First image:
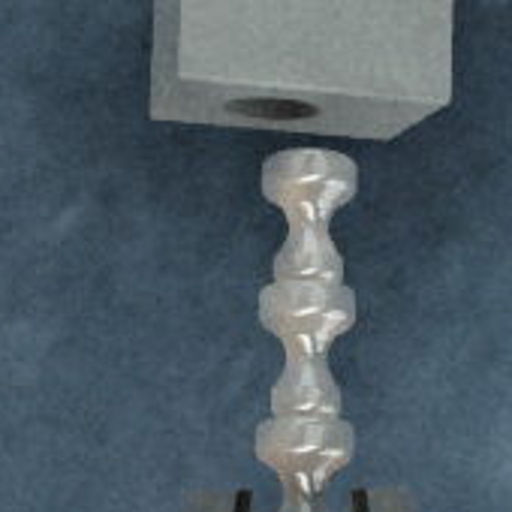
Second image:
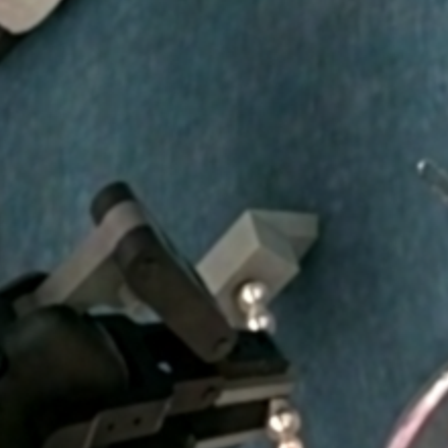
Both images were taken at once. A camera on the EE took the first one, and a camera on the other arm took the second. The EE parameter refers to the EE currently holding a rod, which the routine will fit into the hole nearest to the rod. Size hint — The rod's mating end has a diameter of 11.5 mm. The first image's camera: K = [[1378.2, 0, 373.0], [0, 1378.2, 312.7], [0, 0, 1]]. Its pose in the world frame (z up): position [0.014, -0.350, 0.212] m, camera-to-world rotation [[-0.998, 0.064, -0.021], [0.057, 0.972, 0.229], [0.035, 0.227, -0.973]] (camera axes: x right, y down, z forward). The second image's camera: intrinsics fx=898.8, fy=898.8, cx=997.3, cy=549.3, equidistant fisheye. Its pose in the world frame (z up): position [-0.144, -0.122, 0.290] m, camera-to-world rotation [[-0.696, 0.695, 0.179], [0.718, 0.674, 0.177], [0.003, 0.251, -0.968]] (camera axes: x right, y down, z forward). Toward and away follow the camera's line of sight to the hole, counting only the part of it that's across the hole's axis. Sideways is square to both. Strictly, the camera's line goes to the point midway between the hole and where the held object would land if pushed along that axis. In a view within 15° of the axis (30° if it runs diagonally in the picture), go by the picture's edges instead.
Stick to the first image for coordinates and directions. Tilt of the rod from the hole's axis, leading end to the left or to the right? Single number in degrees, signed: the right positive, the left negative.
-1

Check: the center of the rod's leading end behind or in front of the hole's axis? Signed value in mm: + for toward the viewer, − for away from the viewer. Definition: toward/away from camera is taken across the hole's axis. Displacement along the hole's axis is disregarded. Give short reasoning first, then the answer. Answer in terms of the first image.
The first image: leading end at [309, 160], hole at [272, 108]
The second image: leading end at [253, 294], hole at [245, 293]
Let g be the gap along the axis, d the offset away from the first image's camera, and s the offset to the right in the first image
s ≈ 4.8 mm
In the first image it looks 6.1 mm out along the axis: 0.98 g + 0.21 d = 6.1
In the second image it looks 2.8 mm across the axis (right is positive): 0.7 d + 0.71 s = 2.8
Solving: g = 6.4 mm, d = -0.9 mm
Final answer: 0.9

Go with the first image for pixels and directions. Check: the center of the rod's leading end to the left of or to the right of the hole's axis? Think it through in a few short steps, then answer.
Leading end at [309, 160], hole at [272, 108]
Gap along the axis ≈ 6.4 mm
Pushed straight in, it lands at [311, 109]
Its miss has a component of 39.2 px to the right
Scale that way ≈ 8.16 px/mm
Offset = 39.2 / 8.16 = 4.8 mm
Final answer: Right

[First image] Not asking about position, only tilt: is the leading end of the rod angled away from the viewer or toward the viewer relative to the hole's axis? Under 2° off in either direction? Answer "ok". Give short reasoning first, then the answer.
If it were straight, the rod would be seen about 80° from end-on
It's seen about 72° from end-on
Its back end leans 80 - 72 = 8° toward the viewer, so its leading end points away from the viewer
Final answer: Away
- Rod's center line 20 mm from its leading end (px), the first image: [307, 321]
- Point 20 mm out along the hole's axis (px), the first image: [266, 270]
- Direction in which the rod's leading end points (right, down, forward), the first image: [0.00, -0.98, 0.20]
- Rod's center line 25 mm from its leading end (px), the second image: [262, 339]
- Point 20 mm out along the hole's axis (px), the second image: [257, 330]
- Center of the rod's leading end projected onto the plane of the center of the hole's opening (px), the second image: [249, 282]

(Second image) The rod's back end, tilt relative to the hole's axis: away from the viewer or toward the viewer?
Toward

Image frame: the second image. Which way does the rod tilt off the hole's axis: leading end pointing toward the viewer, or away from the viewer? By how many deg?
6° away
